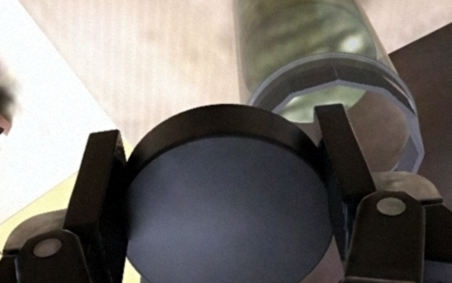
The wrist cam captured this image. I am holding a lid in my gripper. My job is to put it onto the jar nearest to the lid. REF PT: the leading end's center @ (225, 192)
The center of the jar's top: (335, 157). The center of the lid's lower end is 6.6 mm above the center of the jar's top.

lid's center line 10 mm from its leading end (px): (226, 219)
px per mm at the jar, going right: 4.0
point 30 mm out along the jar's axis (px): (359, 238)
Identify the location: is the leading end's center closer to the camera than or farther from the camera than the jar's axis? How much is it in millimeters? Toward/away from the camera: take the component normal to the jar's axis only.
1 mm farther
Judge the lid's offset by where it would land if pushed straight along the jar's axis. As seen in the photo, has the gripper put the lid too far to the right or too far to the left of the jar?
It has put it too far to the left.
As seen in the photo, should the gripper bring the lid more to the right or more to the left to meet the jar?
It should bring it more to the right.
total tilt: 0°
